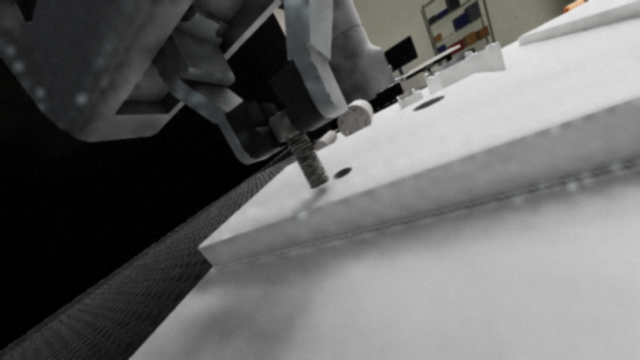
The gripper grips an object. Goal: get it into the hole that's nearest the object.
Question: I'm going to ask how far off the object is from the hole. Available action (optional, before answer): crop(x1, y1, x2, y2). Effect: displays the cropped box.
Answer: crop(230, 90, 400, 260)
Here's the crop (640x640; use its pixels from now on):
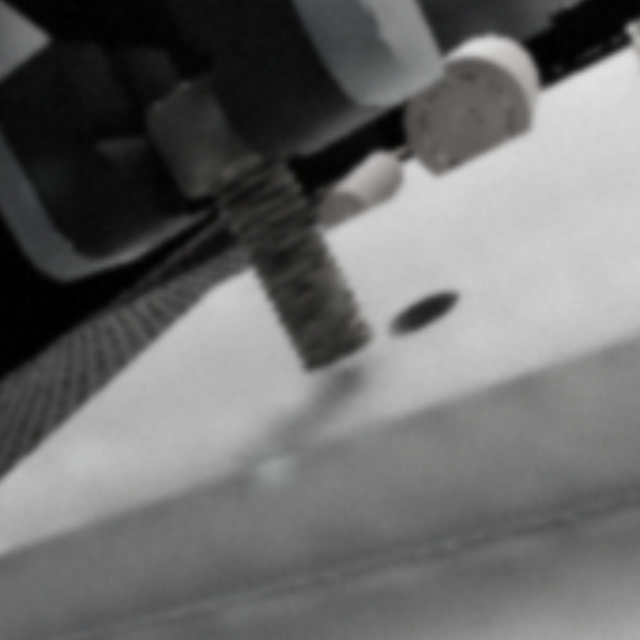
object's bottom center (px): (340, 354)
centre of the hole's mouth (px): (419, 313)
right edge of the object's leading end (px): (377, 335)
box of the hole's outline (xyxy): [383, 291, 457, 336]
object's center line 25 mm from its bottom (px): (221, 124)
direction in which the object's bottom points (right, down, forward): [0.46, 0.88, 0.12]
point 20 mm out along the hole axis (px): (329, 147)
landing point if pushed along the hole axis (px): (351, 373)
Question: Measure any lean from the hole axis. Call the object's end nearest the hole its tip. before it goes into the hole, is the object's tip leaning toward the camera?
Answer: yes
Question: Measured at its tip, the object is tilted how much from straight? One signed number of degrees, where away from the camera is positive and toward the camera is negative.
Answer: -9°
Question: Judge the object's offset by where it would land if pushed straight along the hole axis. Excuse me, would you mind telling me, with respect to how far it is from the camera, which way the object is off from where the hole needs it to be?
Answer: Too near the camera
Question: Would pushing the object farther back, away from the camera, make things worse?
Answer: No
